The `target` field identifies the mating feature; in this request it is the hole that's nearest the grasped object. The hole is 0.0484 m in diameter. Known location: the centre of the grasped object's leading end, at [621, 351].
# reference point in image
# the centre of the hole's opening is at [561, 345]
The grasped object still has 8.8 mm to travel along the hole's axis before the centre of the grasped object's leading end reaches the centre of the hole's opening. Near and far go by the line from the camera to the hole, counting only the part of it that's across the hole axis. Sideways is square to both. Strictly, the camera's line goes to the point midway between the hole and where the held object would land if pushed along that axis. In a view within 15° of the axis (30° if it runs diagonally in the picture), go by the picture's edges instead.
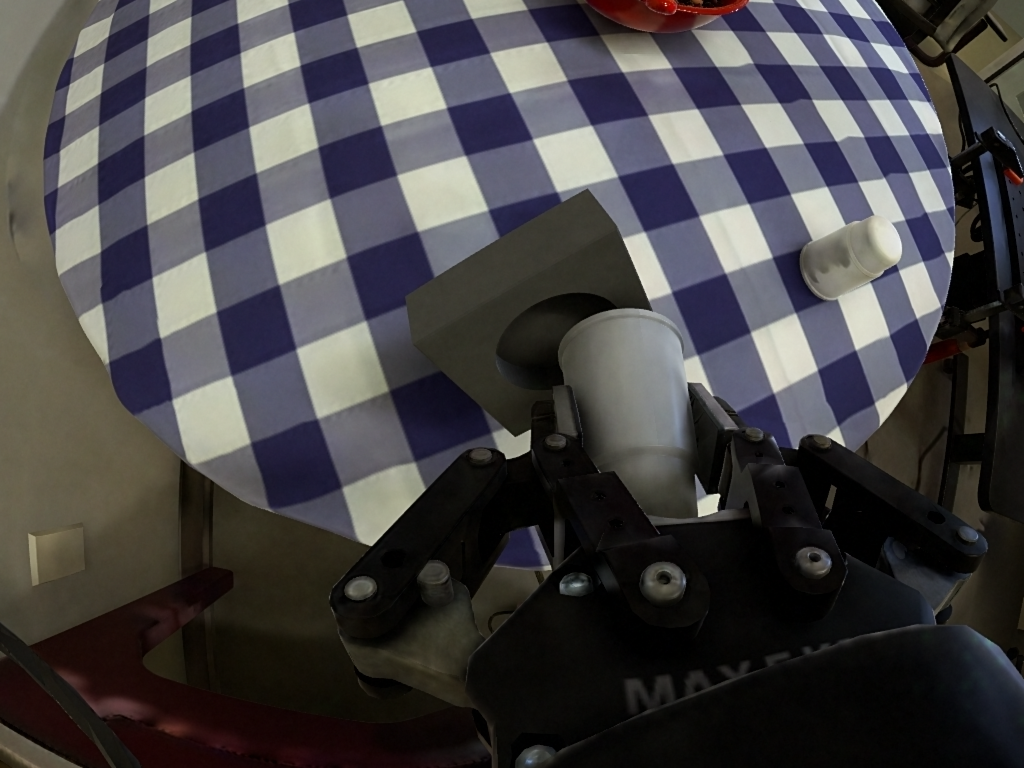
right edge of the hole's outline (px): [621, 315]
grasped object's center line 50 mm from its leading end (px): [637, 480]
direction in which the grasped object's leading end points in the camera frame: [0.01, -0.82, 0.57]
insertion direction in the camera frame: [-0.24, -0.74, 0.62]
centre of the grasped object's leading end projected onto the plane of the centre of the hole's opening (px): [611, 334]
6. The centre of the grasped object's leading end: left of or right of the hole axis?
right
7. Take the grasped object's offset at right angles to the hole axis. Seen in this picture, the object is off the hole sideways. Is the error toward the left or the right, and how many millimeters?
Toward the right, 18.3 mm
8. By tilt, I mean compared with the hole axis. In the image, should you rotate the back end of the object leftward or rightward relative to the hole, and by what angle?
Rightward, 15.8°
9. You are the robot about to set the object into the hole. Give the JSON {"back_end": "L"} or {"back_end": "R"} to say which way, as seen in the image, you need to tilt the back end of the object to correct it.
{"back_end": "R"}
